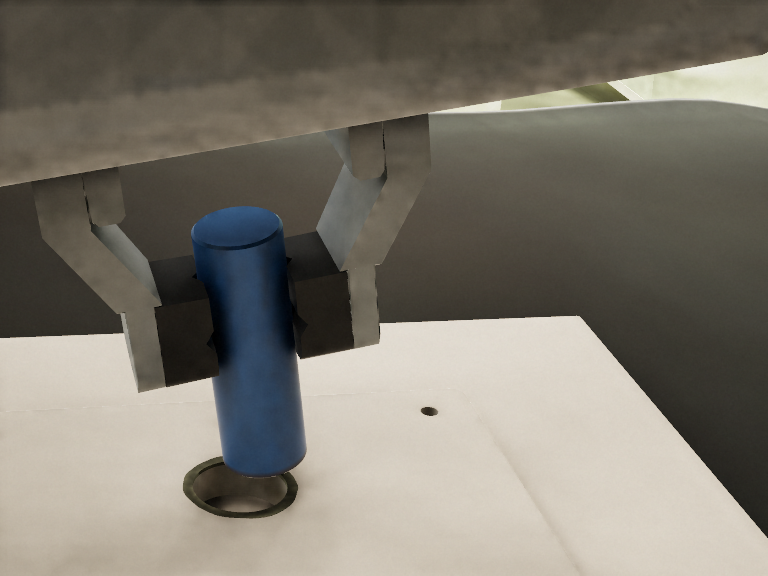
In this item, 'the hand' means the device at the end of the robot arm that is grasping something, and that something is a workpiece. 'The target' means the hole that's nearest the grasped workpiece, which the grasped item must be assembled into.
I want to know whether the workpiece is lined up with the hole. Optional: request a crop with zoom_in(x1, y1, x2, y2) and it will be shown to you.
zoom_in(40, 160, 440, 560)
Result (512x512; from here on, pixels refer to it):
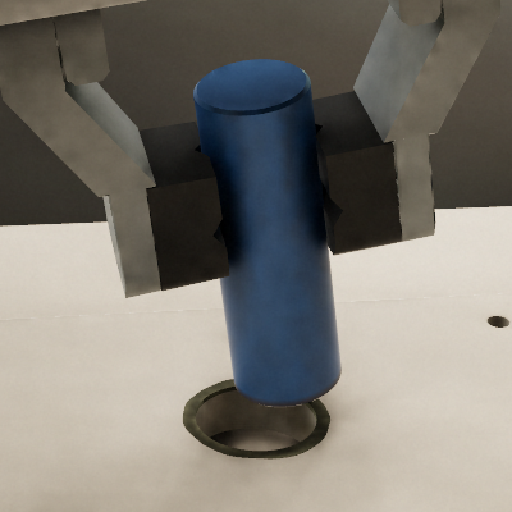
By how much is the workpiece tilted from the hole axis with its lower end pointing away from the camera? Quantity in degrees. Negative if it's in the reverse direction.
5
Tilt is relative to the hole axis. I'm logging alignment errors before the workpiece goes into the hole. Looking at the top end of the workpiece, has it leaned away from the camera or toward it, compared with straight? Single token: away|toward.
toward
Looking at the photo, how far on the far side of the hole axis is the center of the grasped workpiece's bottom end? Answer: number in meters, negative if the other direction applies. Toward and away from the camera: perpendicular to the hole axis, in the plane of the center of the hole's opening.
0.0033
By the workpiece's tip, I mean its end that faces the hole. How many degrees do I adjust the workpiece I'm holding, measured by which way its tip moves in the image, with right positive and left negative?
-9°
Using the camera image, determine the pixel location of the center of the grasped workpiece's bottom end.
(288, 376)
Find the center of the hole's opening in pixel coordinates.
(256, 417)
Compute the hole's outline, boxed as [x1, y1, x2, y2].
[195, 385, 317, 451]
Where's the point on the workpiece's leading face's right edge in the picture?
(341, 372)
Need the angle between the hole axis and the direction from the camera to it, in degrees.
57°
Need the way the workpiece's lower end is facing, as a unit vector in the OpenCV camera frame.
[0.06, 0.86, 0.50]
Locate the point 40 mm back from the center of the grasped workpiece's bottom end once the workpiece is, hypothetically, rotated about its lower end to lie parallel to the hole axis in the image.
(305, 131)
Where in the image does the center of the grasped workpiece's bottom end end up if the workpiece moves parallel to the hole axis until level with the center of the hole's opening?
(286, 406)
